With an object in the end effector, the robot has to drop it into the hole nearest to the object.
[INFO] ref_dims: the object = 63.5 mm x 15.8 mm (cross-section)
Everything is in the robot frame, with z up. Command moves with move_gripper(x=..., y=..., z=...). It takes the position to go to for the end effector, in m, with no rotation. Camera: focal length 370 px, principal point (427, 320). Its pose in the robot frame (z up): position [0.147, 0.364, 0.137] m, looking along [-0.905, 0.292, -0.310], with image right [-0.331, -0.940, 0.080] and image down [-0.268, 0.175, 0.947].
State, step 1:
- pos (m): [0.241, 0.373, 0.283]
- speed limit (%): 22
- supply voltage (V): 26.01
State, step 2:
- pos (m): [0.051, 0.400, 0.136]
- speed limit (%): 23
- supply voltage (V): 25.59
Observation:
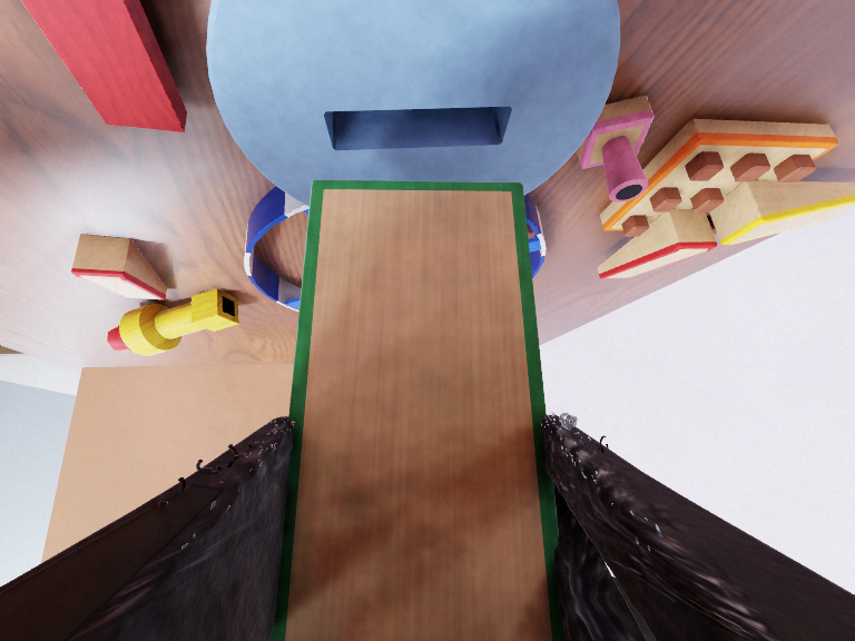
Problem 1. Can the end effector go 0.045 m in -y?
move_gripper(x=0.051, y=0.355, z=0.136)
